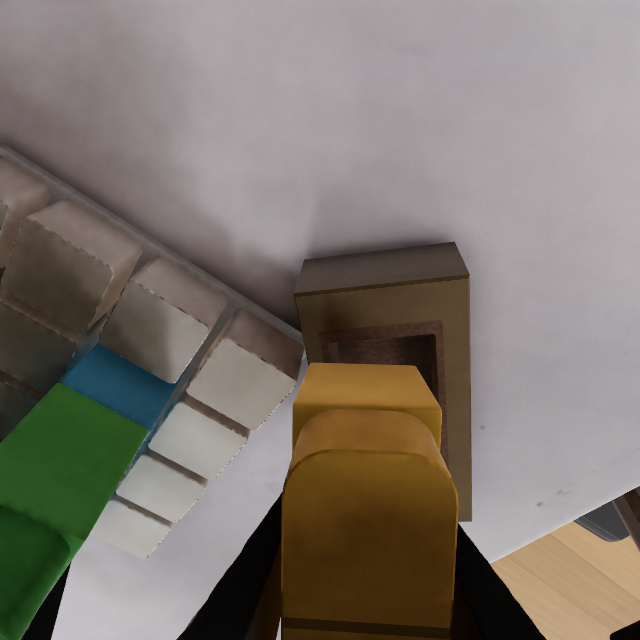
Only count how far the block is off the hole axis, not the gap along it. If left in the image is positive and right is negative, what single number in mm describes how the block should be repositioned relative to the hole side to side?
-9.4 mm

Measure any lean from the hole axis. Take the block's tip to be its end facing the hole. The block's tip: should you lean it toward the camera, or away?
toward

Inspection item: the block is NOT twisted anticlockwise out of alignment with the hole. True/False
True

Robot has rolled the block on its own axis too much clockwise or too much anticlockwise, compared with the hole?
clockwise

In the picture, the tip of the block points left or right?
left

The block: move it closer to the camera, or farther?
Farther
